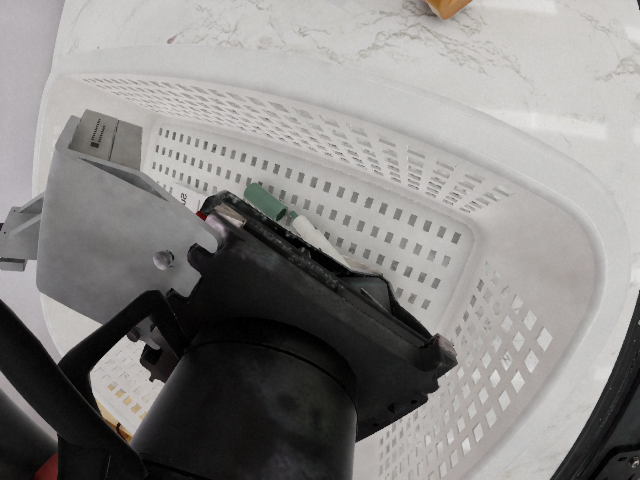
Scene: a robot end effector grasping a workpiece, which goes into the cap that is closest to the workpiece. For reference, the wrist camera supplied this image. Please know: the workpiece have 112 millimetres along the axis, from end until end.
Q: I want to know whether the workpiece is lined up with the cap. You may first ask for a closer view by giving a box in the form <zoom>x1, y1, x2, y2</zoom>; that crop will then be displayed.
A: <zoom>250, 160, 350, 260</zoom>
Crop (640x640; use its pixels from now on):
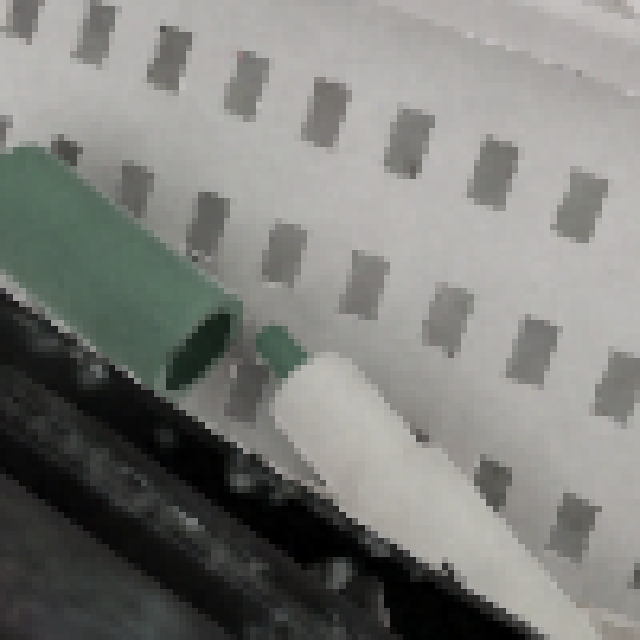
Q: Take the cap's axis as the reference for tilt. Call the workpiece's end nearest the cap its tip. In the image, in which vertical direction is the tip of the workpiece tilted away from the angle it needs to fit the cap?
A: Up
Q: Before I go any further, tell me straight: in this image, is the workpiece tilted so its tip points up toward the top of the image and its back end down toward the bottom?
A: Yes
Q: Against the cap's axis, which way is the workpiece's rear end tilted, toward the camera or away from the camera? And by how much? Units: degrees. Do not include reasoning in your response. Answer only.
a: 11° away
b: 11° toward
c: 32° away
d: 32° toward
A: b
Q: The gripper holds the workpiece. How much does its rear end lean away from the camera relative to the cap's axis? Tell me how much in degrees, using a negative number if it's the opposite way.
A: -11
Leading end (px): [265, 332]
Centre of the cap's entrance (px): [199, 351]
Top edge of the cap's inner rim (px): [230, 312]
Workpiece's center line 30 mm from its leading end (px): [434, 538]
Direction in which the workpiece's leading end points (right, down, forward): [-0.59, -0.71, 0.39]
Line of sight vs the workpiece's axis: 60°
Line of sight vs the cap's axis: 69°
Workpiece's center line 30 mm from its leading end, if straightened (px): [487, 507]
